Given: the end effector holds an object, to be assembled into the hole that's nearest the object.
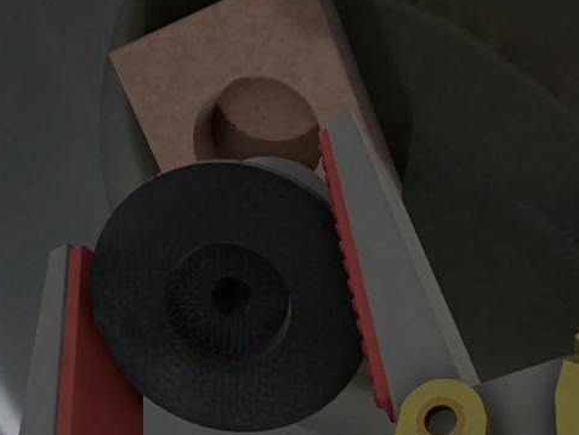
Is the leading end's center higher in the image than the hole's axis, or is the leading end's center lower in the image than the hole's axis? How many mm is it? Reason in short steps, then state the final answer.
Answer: Leading end at (269,232), hole at (256,143)
Gap along the axis ≈ 74.1 mm
Pushed straight in, it lands at (310,163)
Its miss has a component of 17.8 px down in the image
Scale that way ≈ 3.04 px/mm
Offset = 17.8 / 3.04 = 5.9 mm
Answer: 5.9 mm lower

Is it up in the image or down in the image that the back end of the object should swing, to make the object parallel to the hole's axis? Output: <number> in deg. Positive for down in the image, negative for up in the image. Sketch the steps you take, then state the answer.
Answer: Leading end at (269,232)
30 mm back along its center line: (242,277)
If it were straight, that would be at (242,277)
The difference has a component of 0.4 px up in the image
At about 4.64 px/mm, that's 0.4 / 4.64 = 0.1 mm
Its back end leans asin(0.1 / 30) = 0° that way
Answer: 0
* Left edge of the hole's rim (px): (193,140)
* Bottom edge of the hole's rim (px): (255,206)
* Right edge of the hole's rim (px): (321,145)
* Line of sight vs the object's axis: 20°
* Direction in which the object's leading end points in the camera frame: [0.21, -0.33, 0.92]
